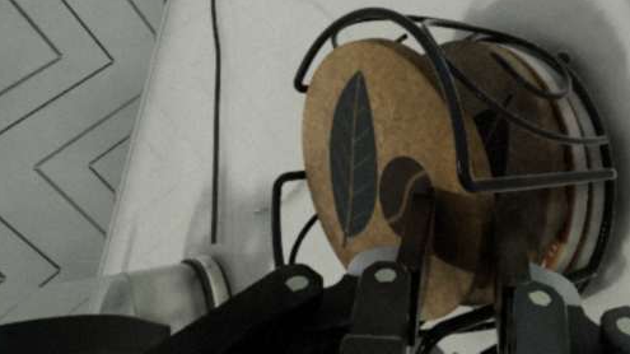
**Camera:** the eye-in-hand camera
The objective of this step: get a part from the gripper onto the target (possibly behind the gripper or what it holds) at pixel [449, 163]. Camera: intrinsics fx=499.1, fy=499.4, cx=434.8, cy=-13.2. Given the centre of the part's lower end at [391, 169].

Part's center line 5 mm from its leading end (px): [380, 173]
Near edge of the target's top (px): [552, 158]
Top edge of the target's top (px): [444, 41]
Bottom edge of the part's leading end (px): [422, 307]
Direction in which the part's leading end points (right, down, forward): [0.69, -0.07, 0.72]
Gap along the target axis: 26 mm
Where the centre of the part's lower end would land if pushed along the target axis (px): [442, 166]
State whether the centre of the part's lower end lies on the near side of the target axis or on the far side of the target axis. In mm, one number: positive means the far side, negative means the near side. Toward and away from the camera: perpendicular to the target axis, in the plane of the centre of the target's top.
4
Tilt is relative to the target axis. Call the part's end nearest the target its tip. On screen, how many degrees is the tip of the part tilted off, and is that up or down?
16.5°, up
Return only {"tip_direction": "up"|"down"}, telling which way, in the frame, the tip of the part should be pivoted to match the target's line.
{"tip_direction": "down"}
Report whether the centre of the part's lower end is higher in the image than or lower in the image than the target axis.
Lower
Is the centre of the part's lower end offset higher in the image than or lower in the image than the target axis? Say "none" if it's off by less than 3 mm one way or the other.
none
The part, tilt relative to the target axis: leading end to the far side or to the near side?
Far side
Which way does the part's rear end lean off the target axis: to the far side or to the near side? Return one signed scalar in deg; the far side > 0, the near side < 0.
-1.6
